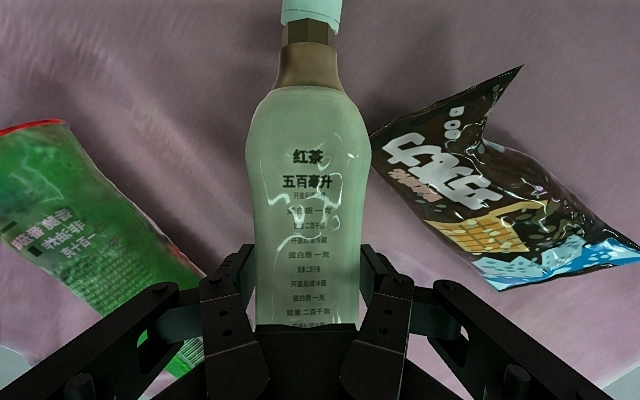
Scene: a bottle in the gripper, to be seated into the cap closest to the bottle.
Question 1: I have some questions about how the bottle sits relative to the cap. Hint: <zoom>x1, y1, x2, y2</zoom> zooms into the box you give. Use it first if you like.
<zoom>160, 0, 420, 260</zoom>
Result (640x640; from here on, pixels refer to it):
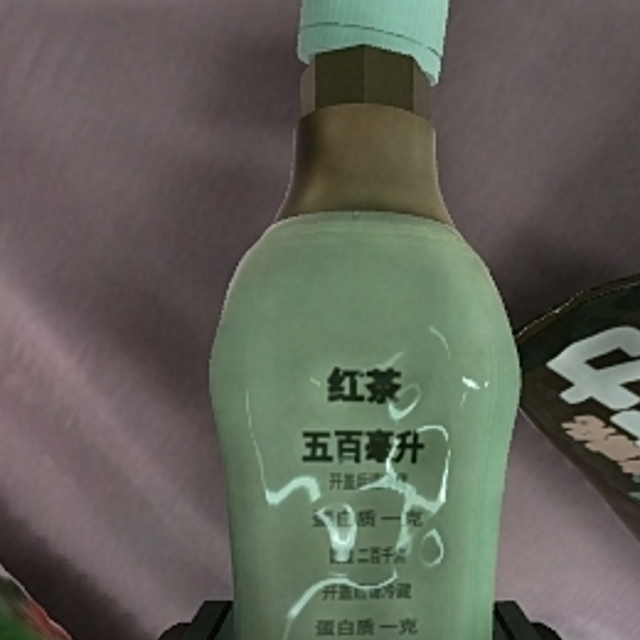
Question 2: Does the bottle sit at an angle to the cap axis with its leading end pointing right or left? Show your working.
Leading end at (365, 79)
50 mm back along its center line: (363, 335)
If it were straight, that would be at (334, 331)
The difference has a component of 27.8 px right
At about 4.63 px/mm, that's 27.8 / 4.63 = 6.0 mm
Its tail end leans asin(6.0 / 50) = 7° that way, so its leading end points left
Answer: left
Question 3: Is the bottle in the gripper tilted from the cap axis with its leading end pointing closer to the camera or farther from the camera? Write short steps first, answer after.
If it were straight, the bottle would be seen about 80° from end-on
It's seen about 65° from end-on
Its tail end leans 80 - 65 = 15° closer to the camera, so its leading end points farther from the camera
Answer: farther
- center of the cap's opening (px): (368, 70)
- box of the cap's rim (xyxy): [307, 51, 428, 86]
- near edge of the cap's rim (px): (369, 55)
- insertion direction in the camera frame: [0.15, -0.92, -0.36]
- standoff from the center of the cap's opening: 4.7 mm
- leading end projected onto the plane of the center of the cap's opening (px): (368, 52)
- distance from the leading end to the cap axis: 16.7 mm
